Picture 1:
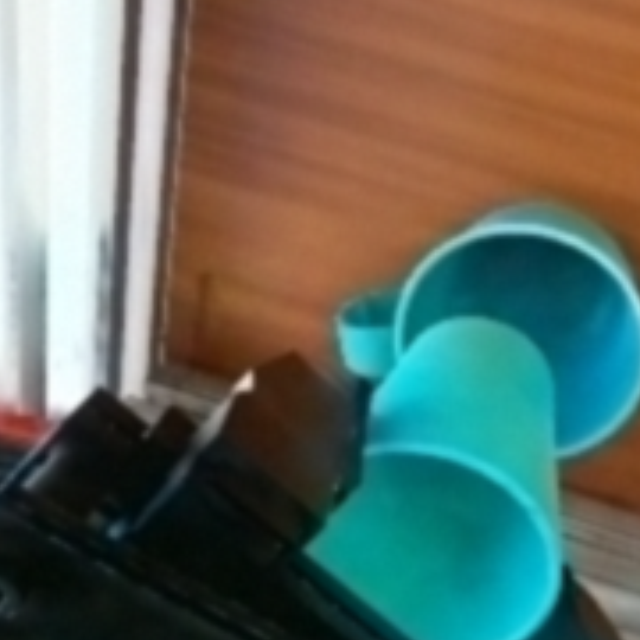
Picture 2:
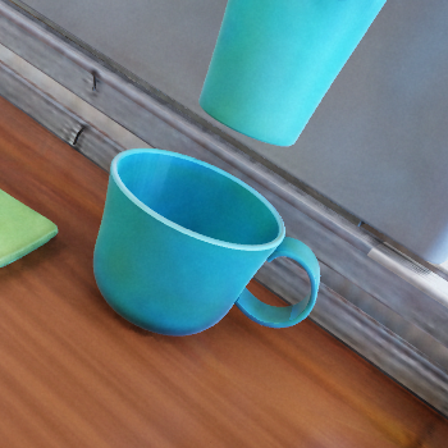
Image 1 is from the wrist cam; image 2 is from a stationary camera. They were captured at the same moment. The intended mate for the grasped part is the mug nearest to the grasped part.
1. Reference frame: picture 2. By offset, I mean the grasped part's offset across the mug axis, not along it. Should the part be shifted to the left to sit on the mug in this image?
Yes
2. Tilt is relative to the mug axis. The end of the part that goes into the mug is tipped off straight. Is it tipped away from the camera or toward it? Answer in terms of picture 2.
toward
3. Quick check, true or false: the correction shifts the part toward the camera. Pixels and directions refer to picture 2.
False
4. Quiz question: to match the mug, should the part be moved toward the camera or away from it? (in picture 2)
Away from it
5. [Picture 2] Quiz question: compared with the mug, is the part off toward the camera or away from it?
Toward it
